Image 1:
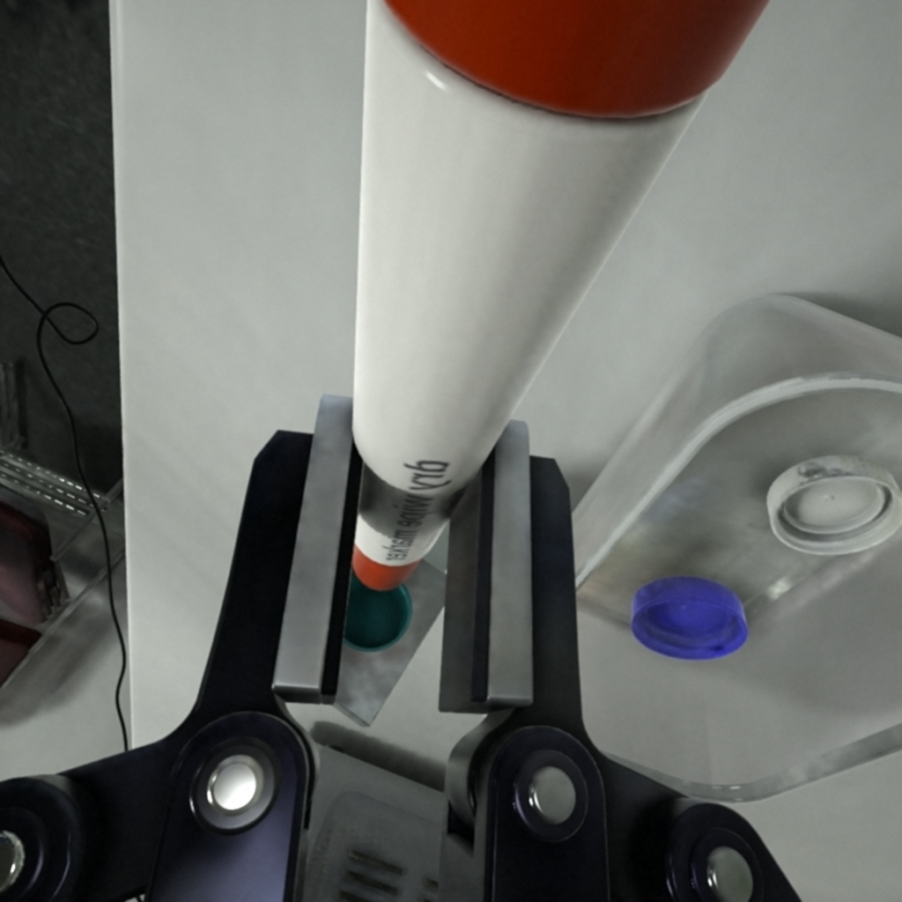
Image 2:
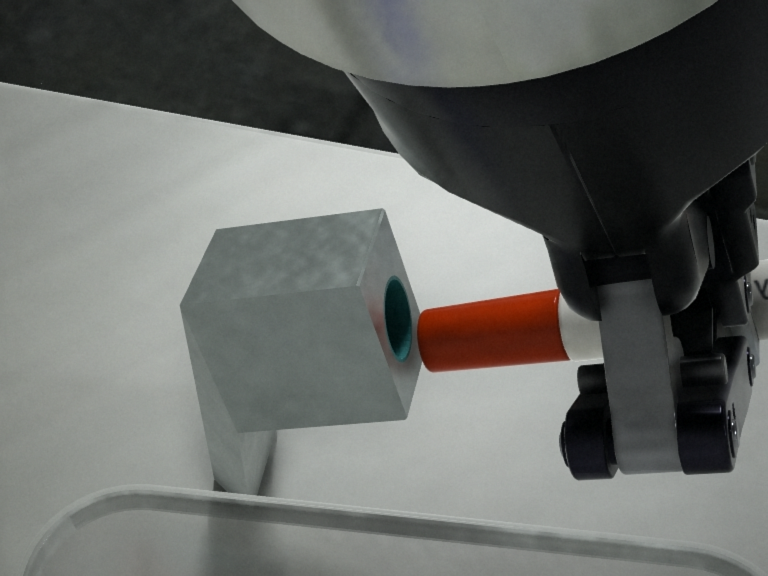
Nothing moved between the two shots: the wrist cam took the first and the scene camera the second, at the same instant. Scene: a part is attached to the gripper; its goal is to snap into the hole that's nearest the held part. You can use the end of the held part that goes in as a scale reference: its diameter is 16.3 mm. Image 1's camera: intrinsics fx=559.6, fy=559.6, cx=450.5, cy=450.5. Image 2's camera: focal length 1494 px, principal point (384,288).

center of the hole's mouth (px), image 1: (371,608)
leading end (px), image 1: (383,559)
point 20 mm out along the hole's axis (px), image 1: (376,591)
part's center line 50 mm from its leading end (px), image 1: (402,497)
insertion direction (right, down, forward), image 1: [-0.18, 0.43, 0.88]
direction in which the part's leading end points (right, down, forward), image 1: [-0.17, 0.39, 0.90]
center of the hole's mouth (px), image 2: (398,318)
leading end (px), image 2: (427,341)
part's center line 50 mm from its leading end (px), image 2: (631,316)
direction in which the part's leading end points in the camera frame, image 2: [-0.92, 0.13, 0.36]
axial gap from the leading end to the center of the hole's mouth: 3 mm
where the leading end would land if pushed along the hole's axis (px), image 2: (413,342)
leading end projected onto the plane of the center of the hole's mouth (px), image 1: (382,563)
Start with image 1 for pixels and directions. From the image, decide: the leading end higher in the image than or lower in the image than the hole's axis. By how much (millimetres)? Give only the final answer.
higher, 12 mm
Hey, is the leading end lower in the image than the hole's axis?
no
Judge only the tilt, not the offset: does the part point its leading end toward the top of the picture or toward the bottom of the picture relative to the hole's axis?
up
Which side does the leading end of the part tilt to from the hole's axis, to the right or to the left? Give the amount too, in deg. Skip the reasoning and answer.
right, 0.5 degrees
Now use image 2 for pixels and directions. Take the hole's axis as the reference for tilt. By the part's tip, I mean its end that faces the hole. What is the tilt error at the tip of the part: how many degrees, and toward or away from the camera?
2.5° away from the camera
